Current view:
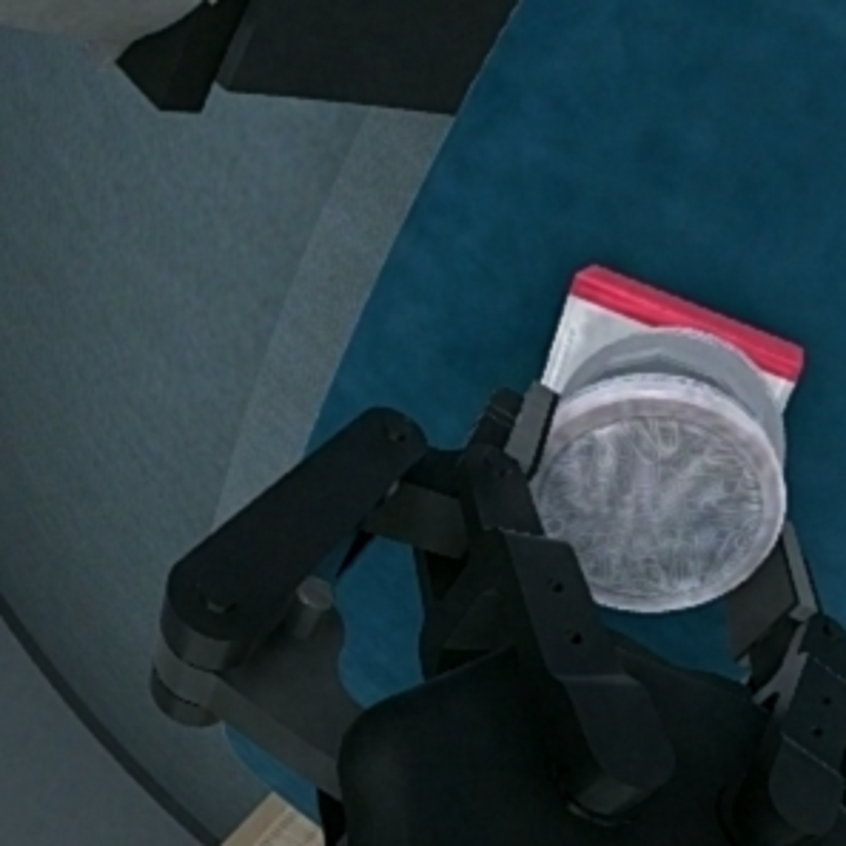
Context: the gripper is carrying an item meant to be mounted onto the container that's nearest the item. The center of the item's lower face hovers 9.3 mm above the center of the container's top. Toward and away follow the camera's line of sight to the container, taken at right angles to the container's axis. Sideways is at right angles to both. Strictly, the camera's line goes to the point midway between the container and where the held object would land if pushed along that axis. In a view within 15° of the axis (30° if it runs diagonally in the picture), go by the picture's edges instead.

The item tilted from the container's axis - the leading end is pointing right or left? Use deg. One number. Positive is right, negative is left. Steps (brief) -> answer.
Leading end at (649, 492)
10 mm back along its center line: (649, 515)
If it were straight, that would be at (639, 511)
The difference has a component of 11.0 px right
At about 4.41 px/mm, that's 11.0 / 4.41 = 2.5 mm
Its back end leans asin(2.5 / 10) = 14° that way, so its leading end points left
Final answer: -14

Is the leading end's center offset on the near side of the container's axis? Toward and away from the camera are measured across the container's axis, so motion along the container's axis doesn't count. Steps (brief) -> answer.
Leading end at (649, 492), container at (657, 461)
Gap along the axis ≈ 9.3 mm
Pushed straight on, it lands at (658, 476)
Its miss has a component of 12.2 px to the far side
Scale that way ≈ 3.51 px/mm
Offset = 12.2 / 3.51 = 3.5 mm
Final answer: No

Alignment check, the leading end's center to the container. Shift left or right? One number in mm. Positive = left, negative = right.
+1.8
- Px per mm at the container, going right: 4.0
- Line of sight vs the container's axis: 27 deg
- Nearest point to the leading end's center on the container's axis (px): (649, 477)
